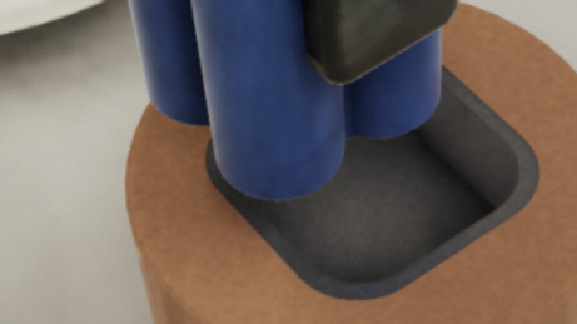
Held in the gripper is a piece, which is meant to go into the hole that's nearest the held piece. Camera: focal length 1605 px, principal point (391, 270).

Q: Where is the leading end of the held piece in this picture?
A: (293, 87)
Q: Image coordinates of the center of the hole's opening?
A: (371, 163)
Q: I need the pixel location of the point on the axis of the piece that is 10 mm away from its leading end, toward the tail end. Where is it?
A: (288, 39)
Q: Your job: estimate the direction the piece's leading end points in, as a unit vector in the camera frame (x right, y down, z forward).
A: [0.01, 0.59, 0.81]
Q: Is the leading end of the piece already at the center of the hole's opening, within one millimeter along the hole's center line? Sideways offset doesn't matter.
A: no
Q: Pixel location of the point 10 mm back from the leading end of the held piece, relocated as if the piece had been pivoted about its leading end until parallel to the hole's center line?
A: (288, 40)
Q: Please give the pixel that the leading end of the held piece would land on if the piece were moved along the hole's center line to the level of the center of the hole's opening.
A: (299, 152)
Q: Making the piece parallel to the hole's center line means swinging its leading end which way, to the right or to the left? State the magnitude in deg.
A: 0 degrees
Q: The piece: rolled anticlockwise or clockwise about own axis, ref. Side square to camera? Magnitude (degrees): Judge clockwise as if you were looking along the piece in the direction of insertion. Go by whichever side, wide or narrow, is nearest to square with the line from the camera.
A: 33 degrees anticlockwise
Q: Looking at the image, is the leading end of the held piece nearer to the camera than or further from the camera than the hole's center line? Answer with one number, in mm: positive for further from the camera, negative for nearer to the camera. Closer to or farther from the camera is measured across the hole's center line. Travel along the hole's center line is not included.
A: +3
